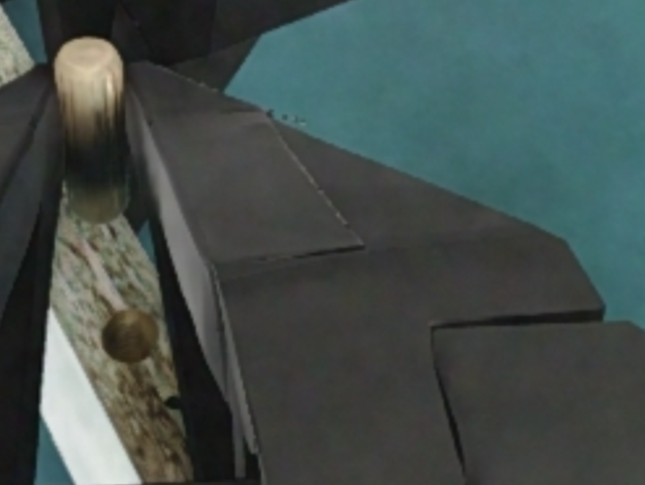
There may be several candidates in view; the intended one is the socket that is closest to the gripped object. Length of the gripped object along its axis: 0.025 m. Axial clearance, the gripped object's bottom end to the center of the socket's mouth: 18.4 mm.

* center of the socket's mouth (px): [130, 335]
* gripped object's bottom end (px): [98, 210]
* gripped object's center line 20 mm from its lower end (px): [89, 83]
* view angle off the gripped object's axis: 48.9°
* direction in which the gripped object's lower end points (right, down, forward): [0.05, 0.81, 0.59]
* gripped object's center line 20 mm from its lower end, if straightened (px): [92, 112]
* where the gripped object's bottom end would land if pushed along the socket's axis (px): [104, 286]
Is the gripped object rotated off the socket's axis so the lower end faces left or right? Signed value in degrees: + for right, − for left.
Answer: 0.5
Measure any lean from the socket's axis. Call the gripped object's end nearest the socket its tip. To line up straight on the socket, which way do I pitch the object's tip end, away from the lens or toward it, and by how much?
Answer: Away from the lens, 14.2°
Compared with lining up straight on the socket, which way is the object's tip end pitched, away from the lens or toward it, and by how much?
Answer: Toward the lens, 14.2°
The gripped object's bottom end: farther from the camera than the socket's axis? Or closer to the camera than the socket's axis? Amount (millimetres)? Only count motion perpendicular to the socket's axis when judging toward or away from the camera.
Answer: farther, 8 mm
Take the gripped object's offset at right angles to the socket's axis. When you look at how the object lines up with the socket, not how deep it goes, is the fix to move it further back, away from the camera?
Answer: No
